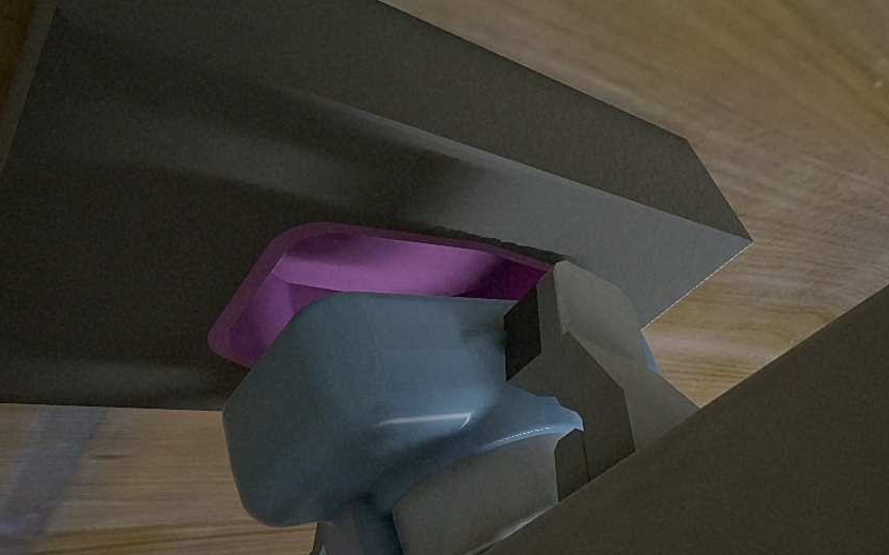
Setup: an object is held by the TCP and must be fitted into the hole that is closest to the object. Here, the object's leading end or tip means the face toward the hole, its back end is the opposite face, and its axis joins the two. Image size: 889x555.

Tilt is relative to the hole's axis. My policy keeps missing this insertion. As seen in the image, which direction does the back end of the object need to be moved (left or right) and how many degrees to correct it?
Left, 5 degrees

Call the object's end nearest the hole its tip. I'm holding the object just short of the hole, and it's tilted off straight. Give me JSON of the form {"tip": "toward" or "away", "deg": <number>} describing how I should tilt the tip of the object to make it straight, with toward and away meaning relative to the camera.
{"tip": "away", "deg": 4}

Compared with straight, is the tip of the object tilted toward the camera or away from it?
The tip is tilted 4° toward the camera.

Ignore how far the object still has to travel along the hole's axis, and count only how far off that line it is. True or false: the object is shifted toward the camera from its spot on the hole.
True
